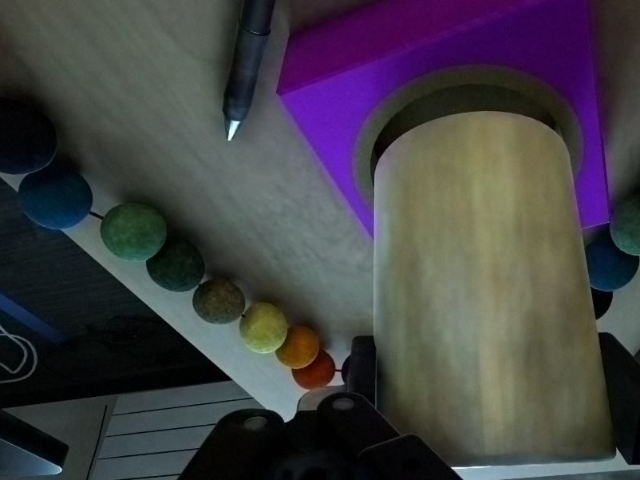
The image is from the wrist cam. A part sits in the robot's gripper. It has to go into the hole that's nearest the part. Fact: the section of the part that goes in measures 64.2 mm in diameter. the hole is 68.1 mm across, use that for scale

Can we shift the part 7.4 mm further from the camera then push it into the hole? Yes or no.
No. Swing the part's tail end 16° nearer to the camera, pivoting on its leading end. Then make that move, and push it straight in.
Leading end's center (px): (469, 170)
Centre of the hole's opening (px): (466, 170)
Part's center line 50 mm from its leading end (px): (482, 314)
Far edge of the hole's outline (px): (472, 234)
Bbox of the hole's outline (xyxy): [370, 83, 564, 235]
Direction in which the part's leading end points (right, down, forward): [-0.03, -0.94, 0.34]
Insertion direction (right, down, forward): [0.00, -0.81, 0.58]
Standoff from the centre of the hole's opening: 8.6 mm
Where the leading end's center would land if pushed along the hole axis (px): (468, 153)
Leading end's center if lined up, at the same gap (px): (467, 187)
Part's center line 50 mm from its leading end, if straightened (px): (482, 293)
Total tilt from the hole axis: 16°
